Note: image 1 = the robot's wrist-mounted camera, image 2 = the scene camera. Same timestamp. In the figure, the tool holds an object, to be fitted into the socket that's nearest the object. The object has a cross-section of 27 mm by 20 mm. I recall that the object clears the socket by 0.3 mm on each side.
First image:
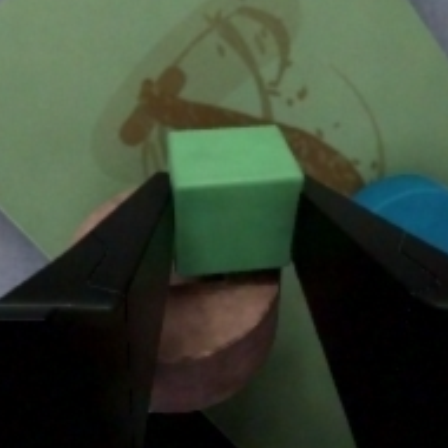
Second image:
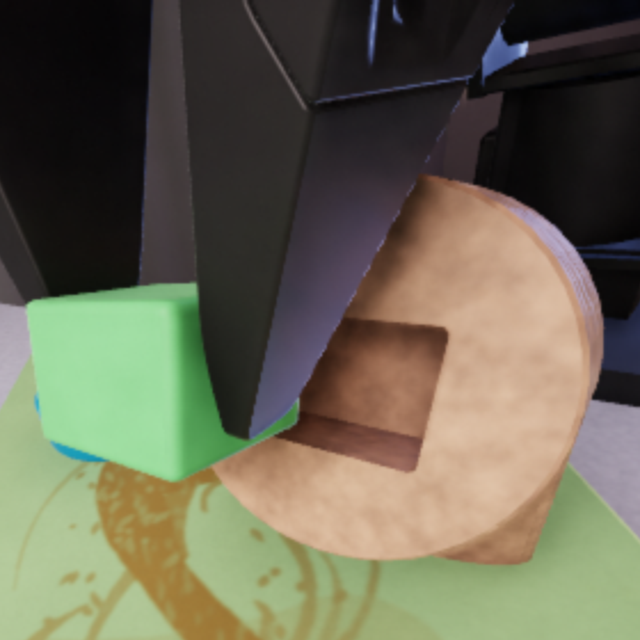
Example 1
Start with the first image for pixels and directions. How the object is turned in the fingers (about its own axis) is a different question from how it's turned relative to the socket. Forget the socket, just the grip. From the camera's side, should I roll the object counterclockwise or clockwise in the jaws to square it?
clockwise
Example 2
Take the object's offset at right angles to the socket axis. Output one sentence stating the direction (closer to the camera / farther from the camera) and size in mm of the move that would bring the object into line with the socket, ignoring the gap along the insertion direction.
Move it 5.0 mm farther from the camera.
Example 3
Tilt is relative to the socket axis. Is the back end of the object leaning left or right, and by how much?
Right, 3°
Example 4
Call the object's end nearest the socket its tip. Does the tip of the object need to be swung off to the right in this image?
Yes.
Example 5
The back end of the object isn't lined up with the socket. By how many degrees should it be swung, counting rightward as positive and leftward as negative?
-3°
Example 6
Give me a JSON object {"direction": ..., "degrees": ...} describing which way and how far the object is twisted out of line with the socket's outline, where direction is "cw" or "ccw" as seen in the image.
{"direction": "ccw", "degrees": 4}
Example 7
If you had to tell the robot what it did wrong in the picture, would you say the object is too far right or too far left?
I'd say it's too far right.
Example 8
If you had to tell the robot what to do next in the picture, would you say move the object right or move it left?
I'd say move it left.
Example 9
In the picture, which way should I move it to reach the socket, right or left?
left
